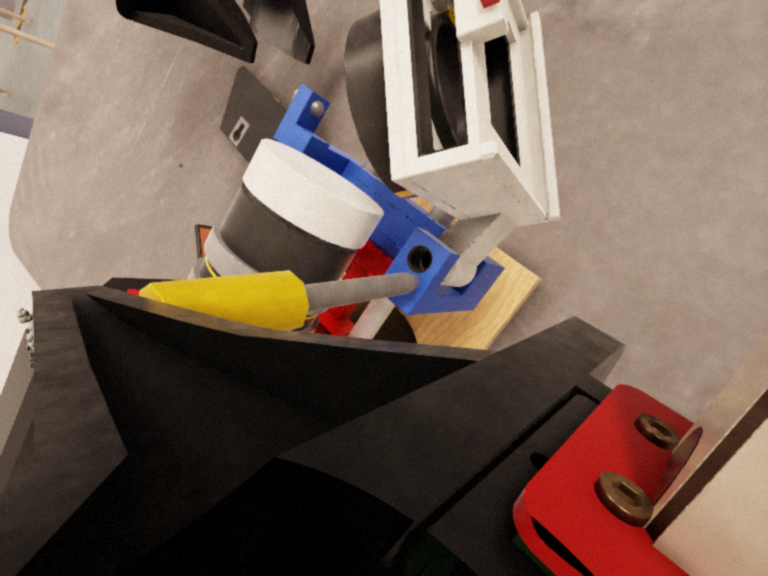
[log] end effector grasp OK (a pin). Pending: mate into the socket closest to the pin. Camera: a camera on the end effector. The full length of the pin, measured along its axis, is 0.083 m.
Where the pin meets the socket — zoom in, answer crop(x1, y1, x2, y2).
crop(330, 240, 440, 350)
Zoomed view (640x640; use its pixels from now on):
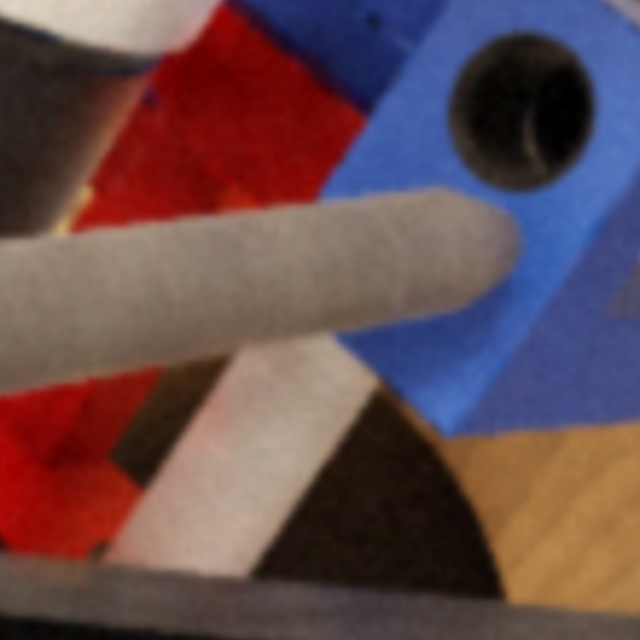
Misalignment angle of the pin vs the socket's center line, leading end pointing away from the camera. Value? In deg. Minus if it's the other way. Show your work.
Leading end at x=495, y=241
30 mm back along its center line: x=124, y=299
If it were straight, that would be at x=220, y=222
The difference has a component of 96.3 px further from the camera
At about 17.65 px/mm, that's 96.3 / 17.65 = 5.5 mm
Its back end leans asin(5.5 / 30) = 11° that way, so its leading end points nearer to the camera
Answer: -11
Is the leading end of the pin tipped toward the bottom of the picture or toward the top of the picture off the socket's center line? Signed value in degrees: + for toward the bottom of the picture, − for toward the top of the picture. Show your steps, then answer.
Leading end at x=495, y=241
30 mm back along its center line: x=124, y=299
If it were straight, that would be at x=220, y=222
The difference has a component of 91.2 px toward the bottom of the picture
At about 20.93 px/mm, that's 91.2 / 20.93 = 4.4 mm
Its back end leans asin(4.4 / 30) = 8° that way, so its leading end points toward the top of the picture
Answer: -8
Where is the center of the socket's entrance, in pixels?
x=521, y=111
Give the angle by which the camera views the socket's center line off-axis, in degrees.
25
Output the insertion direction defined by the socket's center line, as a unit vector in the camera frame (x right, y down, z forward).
[0.49, 0.02, 0.87]
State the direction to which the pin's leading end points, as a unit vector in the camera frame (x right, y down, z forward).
[0.66, -0.10, 0.75]
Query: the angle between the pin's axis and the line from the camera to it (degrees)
37
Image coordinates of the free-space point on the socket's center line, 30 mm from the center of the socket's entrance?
x=254, y=64
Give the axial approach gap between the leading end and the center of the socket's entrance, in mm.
1.5
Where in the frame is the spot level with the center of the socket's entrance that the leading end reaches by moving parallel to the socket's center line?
x=507, y=242
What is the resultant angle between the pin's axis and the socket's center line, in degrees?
13
